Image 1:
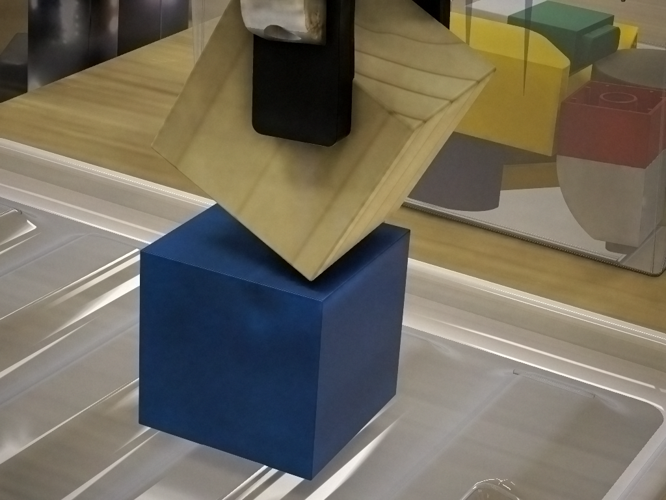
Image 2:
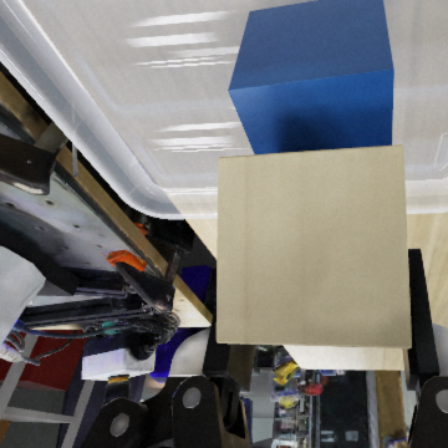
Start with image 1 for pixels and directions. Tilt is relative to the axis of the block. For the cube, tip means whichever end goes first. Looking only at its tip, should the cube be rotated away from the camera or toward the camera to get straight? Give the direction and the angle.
Toward the camera, 15°
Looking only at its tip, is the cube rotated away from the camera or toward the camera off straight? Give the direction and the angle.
Away from the camera, 15°
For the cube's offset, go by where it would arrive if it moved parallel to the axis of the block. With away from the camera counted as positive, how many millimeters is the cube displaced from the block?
1.4 mm
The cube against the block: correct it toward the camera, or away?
toward the camera
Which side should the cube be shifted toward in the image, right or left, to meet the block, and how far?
Right, 0.8 mm
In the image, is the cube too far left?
Yes
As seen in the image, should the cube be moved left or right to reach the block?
Right
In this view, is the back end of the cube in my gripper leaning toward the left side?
No
